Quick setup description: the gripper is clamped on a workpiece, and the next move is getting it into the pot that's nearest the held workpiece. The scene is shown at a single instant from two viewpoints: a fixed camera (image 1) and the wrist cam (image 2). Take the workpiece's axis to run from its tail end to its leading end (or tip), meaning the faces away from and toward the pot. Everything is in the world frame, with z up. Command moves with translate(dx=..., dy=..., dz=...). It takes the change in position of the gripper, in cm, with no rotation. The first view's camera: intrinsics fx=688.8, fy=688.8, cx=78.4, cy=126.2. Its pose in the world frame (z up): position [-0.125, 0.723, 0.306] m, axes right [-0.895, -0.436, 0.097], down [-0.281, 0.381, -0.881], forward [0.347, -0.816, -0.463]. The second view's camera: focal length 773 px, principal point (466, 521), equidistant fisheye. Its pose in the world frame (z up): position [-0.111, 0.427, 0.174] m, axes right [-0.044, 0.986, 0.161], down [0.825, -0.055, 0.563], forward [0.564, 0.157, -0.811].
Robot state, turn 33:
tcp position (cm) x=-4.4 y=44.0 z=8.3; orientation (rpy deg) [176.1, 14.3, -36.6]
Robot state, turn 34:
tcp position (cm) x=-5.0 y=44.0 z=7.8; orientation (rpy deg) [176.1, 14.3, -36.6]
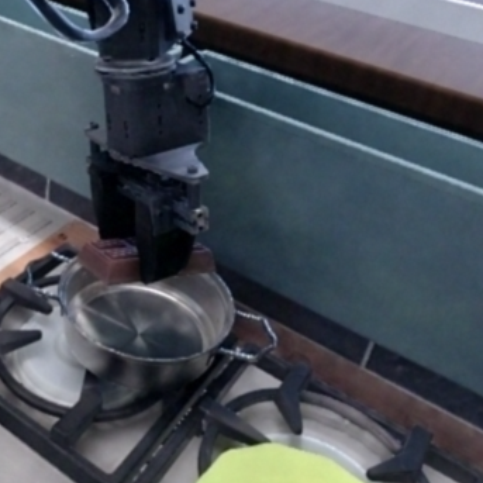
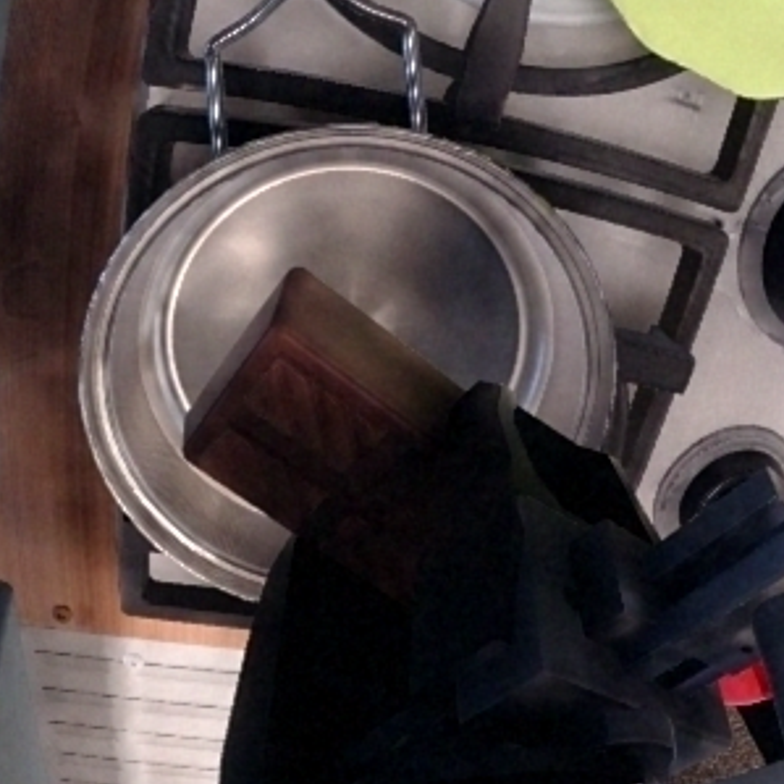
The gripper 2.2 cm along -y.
translate(dx=0.0, dy=-2.2, dz=0.0)
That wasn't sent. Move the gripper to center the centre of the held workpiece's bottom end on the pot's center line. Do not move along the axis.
translate(dx=0.0, dy=-1.0, dz=0.0)
